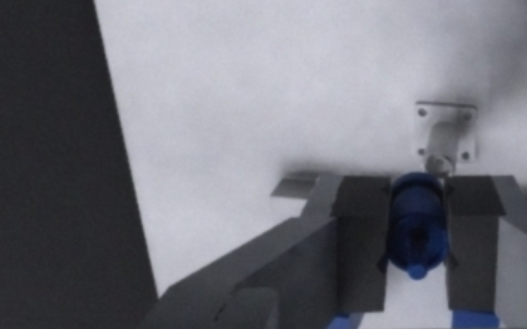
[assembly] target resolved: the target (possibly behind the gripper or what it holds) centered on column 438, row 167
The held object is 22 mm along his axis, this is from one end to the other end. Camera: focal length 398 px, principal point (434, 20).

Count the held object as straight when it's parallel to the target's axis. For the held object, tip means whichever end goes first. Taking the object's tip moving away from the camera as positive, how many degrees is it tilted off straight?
10°

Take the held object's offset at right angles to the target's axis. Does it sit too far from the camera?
Yes.

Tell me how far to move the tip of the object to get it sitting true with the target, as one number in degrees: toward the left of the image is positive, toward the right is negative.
-8°

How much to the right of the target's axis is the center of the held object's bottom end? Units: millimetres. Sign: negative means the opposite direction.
-4

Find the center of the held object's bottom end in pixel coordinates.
(416, 199)

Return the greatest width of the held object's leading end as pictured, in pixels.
61 px

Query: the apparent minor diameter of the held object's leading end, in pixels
57 px

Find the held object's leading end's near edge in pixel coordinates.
(421, 170)

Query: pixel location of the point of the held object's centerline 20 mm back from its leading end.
(417, 265)

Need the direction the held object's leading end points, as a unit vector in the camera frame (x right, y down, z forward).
[-0.05, -0.13, 0.99]

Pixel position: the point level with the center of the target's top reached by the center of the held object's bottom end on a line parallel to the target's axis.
(422, 175)
